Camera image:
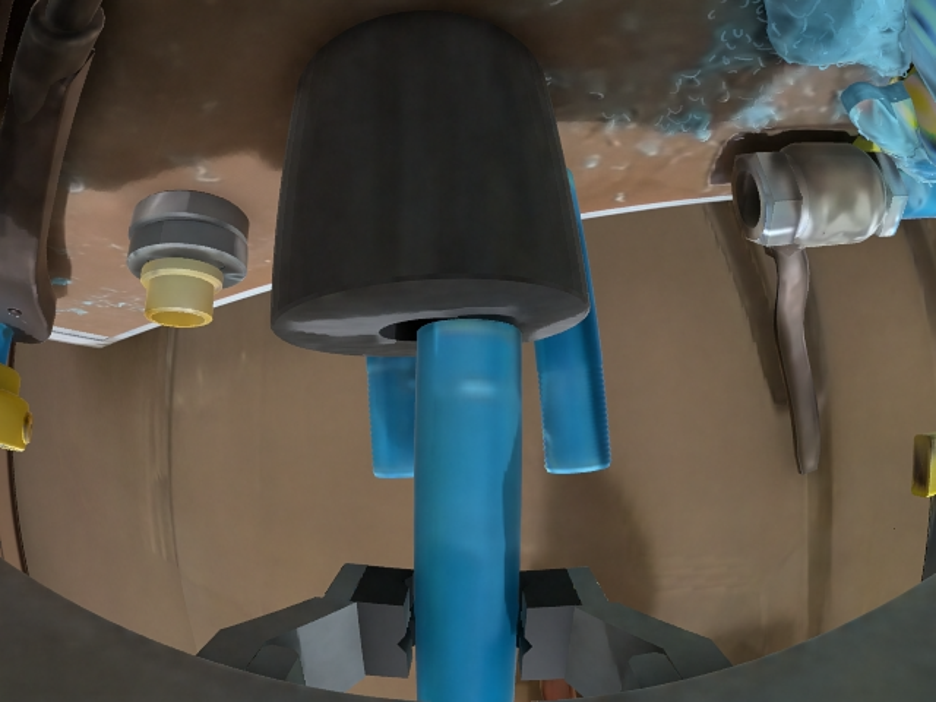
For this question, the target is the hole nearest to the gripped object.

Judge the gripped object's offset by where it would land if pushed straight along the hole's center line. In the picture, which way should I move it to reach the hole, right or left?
left
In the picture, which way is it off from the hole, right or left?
right
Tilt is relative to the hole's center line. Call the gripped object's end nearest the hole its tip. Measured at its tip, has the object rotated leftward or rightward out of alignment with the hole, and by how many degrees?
Rightward, 5°
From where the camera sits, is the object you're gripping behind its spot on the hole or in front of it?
In front
